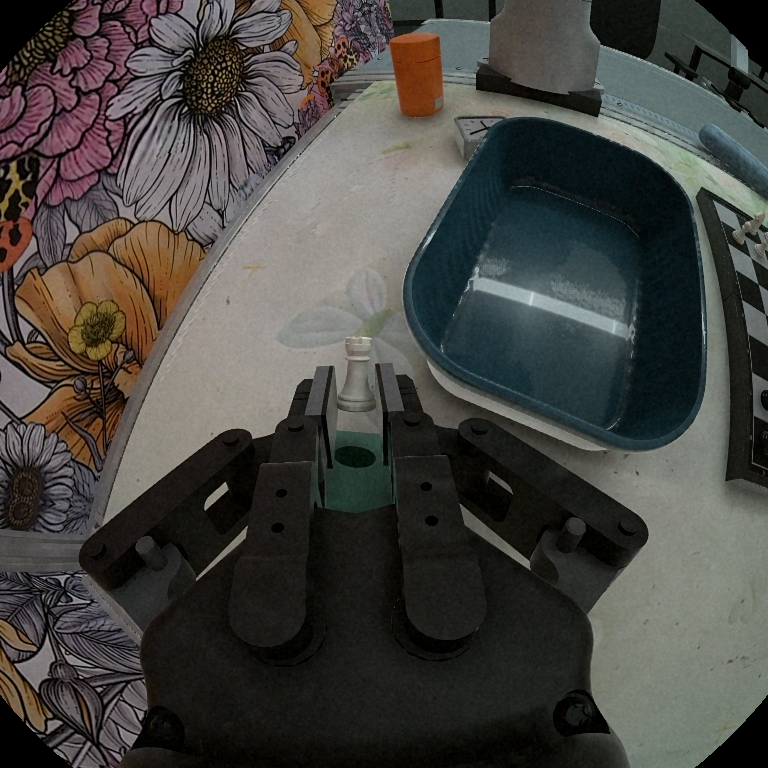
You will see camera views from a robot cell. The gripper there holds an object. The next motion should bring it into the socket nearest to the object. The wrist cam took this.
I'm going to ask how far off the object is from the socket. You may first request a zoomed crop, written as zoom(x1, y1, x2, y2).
zoom(250, 290, 440, 480)
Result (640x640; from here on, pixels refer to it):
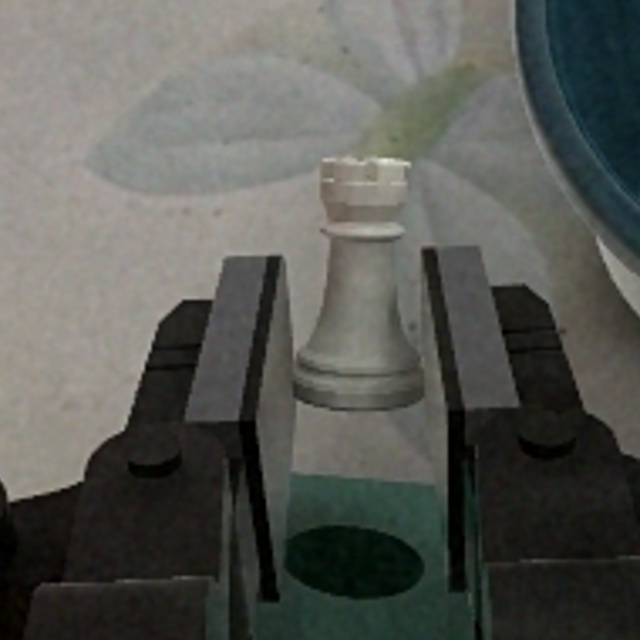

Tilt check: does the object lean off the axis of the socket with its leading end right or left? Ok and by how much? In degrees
Right, 4.8°

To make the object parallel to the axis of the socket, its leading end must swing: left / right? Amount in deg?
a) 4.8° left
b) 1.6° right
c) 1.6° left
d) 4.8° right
a

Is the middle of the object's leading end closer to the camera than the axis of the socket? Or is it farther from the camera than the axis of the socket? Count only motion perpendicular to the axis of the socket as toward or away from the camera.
Farther

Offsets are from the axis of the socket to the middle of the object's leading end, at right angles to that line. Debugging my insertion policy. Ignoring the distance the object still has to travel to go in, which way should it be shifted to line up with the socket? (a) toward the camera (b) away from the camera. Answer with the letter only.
a

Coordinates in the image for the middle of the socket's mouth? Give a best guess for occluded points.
(352, 560)

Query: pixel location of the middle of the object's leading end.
(357, 394)

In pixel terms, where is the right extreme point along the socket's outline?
(424, 568)

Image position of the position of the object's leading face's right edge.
(427, 396)

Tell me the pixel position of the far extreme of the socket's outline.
(356, 526)

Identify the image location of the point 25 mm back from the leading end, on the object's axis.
(363, 192)

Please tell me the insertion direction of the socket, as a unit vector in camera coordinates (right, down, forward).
[-0.13, 0.95, 0.29]

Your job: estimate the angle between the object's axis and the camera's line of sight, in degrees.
74.0°

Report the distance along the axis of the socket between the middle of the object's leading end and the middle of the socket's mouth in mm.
22.2 mm

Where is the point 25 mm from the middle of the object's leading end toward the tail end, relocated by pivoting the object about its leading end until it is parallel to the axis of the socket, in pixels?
(380, 196)

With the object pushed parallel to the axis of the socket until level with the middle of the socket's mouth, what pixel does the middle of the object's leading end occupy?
(340, 549)
